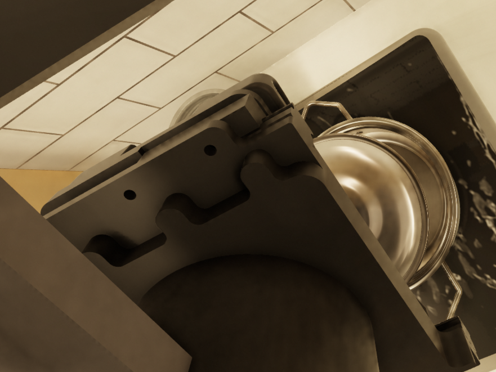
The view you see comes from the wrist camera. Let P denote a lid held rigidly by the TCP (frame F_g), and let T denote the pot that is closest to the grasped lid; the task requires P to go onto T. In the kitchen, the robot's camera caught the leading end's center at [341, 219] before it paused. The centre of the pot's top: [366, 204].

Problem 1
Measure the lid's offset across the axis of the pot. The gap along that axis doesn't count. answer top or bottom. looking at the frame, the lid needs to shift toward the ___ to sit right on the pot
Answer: top

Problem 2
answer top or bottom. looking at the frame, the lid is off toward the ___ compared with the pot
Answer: bottom

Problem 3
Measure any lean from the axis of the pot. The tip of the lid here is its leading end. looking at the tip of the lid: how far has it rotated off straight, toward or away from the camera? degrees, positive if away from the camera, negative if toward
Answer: +6.6°

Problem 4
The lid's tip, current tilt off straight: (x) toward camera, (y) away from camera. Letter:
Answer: y

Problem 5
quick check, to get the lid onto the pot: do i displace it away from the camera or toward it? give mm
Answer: toward the camera, 9.0 mm

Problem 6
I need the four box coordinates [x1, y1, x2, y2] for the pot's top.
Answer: [287, 116, 458, 299]

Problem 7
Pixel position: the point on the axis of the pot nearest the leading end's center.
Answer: [355, 206]

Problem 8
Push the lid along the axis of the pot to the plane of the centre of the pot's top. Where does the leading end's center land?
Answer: [352, 216]
